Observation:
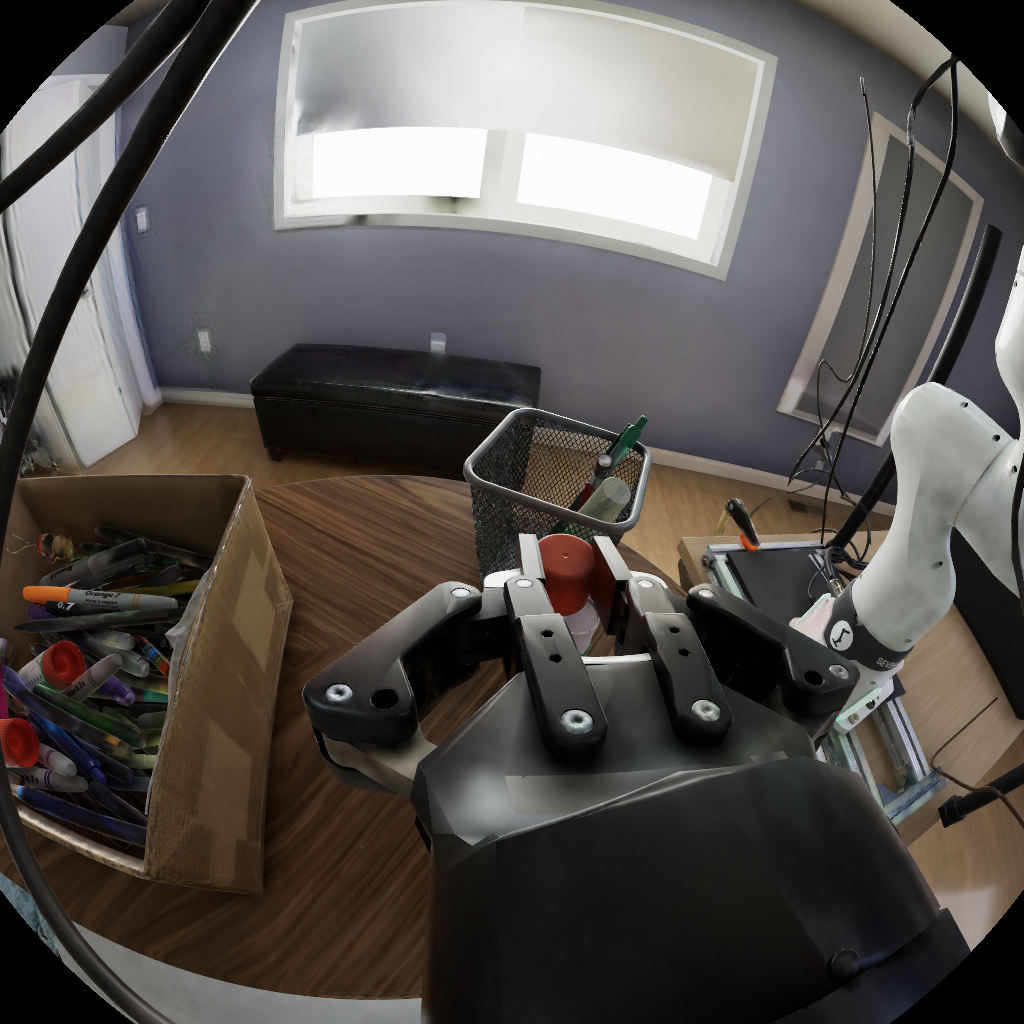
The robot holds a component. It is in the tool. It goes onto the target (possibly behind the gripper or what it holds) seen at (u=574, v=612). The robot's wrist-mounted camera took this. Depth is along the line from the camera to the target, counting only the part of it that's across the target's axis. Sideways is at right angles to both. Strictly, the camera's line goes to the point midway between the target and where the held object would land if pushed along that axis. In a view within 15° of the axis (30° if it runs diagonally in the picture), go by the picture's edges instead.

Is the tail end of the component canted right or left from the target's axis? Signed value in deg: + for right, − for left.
-4

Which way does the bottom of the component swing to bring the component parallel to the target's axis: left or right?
left
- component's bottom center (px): [557, 591]
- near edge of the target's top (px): [567, 632]
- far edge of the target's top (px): [581, 593]
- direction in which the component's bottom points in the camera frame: [-0.07, 0.77, 0.64]
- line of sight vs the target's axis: 39 degrees
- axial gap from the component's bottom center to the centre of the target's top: 1.22 cm
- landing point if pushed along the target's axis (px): [551, 608]
